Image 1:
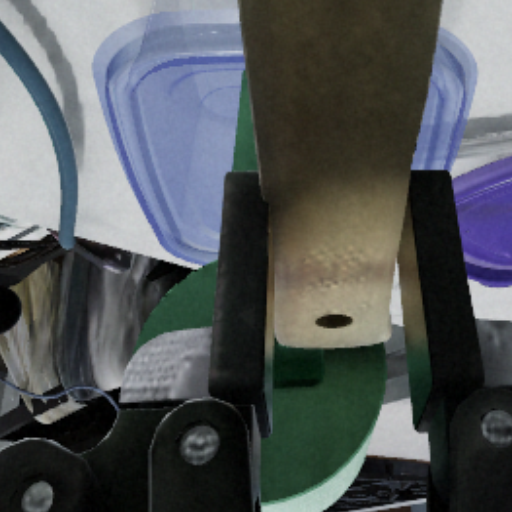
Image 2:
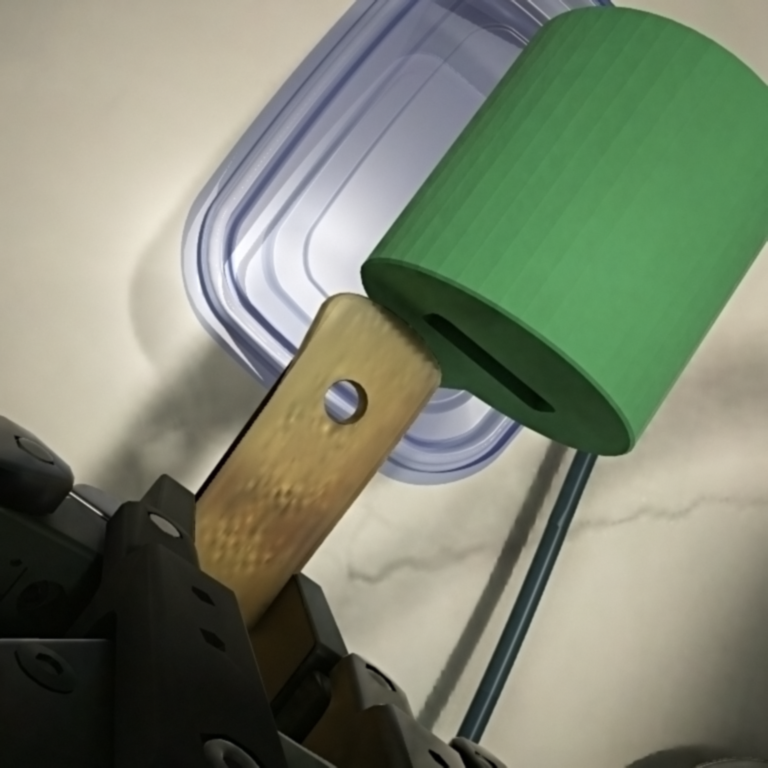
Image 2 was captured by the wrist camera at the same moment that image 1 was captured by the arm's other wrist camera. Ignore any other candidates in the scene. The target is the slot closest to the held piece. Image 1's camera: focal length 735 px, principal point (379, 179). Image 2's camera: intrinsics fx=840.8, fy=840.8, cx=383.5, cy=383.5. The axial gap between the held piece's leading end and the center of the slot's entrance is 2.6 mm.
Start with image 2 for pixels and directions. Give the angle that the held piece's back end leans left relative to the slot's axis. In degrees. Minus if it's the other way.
1
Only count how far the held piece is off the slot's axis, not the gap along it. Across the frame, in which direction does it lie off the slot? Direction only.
left
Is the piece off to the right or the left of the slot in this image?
The left
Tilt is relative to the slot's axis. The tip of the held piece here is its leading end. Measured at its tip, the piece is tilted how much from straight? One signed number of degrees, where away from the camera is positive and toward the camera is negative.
-3°
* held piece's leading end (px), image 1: (334, 336)
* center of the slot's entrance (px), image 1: (259, 366)
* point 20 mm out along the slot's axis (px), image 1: (253, 341)
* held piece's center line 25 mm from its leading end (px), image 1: (335, 295)
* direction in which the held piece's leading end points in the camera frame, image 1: [-0.06, 0.53, 0.85]
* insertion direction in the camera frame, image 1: [-0.07, 0.49, 0.87]
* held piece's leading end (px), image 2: (400, 318)
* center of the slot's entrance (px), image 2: (488, 364)
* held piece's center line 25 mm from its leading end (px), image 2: (321, 425)
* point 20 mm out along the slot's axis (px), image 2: (428, 450)
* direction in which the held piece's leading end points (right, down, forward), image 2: [0.59, -0.80, 0.13]
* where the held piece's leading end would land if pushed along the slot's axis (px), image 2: (407, 308)
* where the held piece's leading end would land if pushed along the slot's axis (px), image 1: (334, 339)
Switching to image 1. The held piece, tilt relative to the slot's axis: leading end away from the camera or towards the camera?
towards
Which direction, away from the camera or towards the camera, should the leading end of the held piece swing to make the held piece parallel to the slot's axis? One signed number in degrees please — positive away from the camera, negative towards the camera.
3
